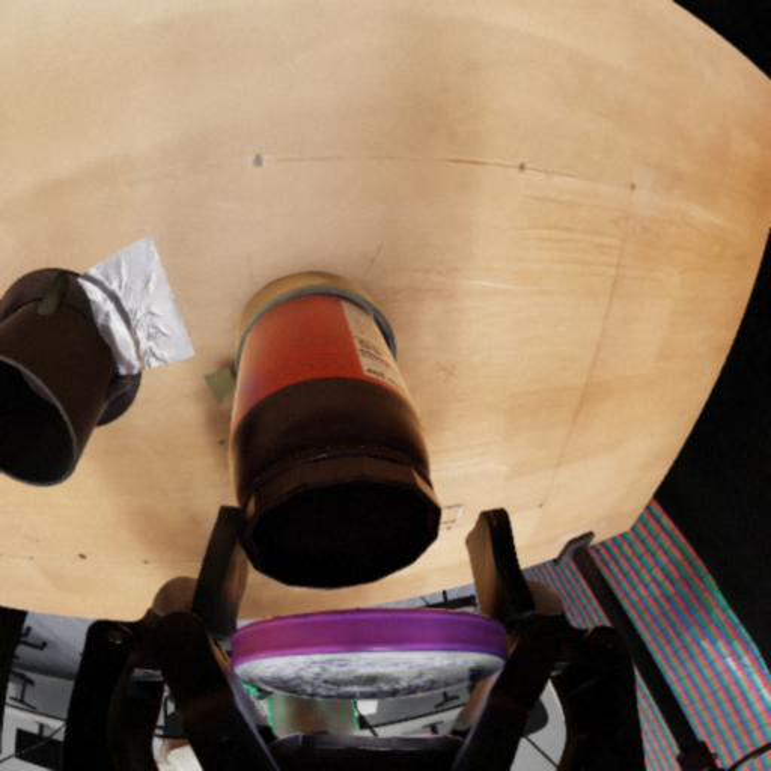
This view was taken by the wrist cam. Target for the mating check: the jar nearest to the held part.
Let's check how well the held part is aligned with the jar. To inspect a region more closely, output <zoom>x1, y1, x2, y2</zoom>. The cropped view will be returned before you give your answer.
<zoom>150, 311, 610, 771</zoom>
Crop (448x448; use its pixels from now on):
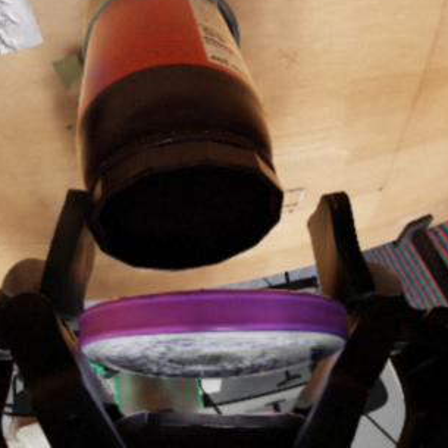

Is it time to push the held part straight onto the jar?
Not yet. Swing the held part's back end 9 deg right, pivoting on its leading end. Move the held part 0.07 cm left. Then guide it straight on.

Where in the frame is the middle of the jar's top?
(188, 226)

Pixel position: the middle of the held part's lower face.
(213, 333)

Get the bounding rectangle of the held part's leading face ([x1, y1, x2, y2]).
[79, 287, 346, 358]

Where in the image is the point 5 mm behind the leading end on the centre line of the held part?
(214, 351)

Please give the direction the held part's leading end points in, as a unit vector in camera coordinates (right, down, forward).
[-0.06, -0.60, 0.80]

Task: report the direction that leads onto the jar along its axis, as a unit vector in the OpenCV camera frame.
[-0.22, -0.56, 0.80]

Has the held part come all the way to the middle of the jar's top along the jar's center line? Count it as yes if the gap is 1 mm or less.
no

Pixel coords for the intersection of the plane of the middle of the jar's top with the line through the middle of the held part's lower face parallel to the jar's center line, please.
(190, 225)

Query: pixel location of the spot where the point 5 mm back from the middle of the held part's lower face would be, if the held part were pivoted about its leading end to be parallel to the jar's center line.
(217, 351)

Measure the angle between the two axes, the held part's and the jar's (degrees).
9 deg
